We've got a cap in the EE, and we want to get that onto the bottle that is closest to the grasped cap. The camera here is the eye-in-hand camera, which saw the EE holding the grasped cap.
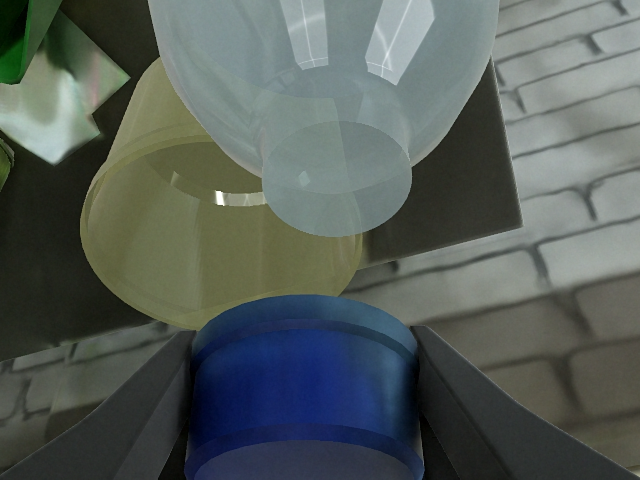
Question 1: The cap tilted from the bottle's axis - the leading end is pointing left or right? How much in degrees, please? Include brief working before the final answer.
Leading end at (305, 359)
10 mm back along its center line: (304, 419)
If it were straight, that would be at (306, 416)
The difference has a component of 1.6 px left
At about 6.78 px/mm, that's 1.6 / 6.78 = 0.2 mm
Its rear end leans asin(0.2 / 10) = 1° that way, so its leading end points right
Answer: Right, 1°

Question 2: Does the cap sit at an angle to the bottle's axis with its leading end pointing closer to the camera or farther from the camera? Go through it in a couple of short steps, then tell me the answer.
If it were straight, the cap would be seen about 54° from end-on
It's seen about 60° from end-on
Its rear end leans 60 - 54 = 6° farther from the camera, so its leading end points closer to the camera
Answer: Closer

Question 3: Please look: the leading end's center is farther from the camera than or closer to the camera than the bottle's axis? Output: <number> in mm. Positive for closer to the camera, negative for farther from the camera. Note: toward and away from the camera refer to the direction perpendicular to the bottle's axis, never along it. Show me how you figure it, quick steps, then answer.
Leading end at (305, 359), bottle at (337, 183)
Gap along the axis ≈ 27.9 mm
Pushed straight on, it lands at (303, 235)
Its miss has a component of 50.7 px farther from the camera
Scale that way ≈ 4.13 px/mm
Offset = 50.7 / 4.13 = 12.3 mm
Answer: -12.3

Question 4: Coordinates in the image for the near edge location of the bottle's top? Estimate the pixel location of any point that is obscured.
(336, 120)

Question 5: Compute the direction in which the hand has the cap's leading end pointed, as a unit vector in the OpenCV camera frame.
[-0.01, -0.77, 0.64]

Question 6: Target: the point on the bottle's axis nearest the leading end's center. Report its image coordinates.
(345, 308)

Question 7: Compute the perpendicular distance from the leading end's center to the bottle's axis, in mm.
13.9 mm
